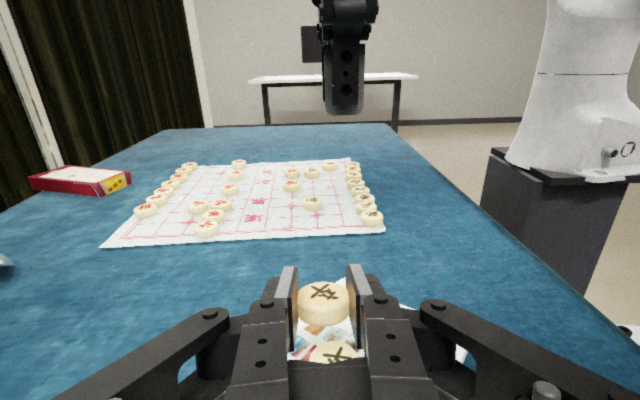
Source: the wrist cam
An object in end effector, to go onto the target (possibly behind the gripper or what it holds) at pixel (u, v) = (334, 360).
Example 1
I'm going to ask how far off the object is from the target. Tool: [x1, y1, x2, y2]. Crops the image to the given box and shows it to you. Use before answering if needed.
[280, 240, 440, 400]
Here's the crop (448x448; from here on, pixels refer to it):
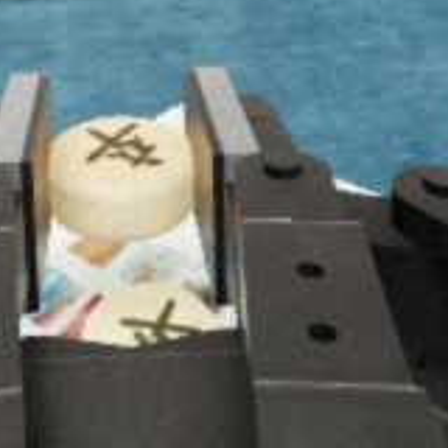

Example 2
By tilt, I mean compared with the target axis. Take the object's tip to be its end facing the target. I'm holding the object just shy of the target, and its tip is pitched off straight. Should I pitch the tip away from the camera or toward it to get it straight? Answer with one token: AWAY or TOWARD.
AWAY

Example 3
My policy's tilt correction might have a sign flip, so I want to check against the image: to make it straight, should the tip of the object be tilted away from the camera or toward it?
The tip should be tilted away from the camera.

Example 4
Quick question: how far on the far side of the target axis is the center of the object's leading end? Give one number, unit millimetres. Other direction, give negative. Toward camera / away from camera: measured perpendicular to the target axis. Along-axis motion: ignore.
5.2

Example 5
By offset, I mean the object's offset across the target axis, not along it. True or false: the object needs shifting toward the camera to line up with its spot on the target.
True

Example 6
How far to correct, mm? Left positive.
-4.8 mm

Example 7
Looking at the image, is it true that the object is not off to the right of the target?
Yes
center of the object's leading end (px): (122, 201)
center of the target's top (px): (152, 336)
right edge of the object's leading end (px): (197, 200)
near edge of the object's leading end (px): (121, 247)
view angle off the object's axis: 58 deg
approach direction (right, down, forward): [0.03, 0.91, 0.41]
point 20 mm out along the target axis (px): (151, 251)
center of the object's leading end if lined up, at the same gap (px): (151, 224)
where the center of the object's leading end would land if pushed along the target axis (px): (124, 312)
